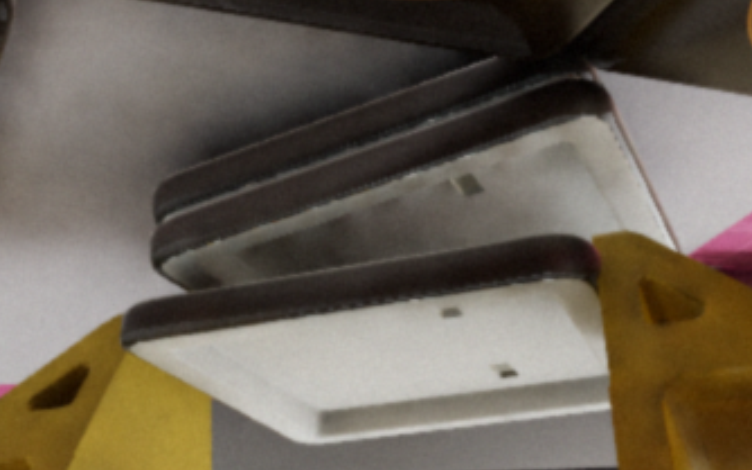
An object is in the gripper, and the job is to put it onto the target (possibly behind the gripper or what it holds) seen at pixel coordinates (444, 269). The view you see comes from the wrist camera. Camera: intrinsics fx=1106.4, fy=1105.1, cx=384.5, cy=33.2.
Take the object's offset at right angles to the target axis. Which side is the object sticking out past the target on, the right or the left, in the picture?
left
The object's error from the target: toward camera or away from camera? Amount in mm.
Away from camera, 5.2 mm.
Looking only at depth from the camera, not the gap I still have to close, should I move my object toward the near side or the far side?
Toward the near side.
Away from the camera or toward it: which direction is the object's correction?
Toward the camera.
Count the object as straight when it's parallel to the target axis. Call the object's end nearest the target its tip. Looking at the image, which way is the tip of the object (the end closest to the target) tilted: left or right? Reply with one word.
right
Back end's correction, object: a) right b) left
a
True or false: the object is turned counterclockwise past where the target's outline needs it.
False
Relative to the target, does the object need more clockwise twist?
No.
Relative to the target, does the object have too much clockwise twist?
Yes.
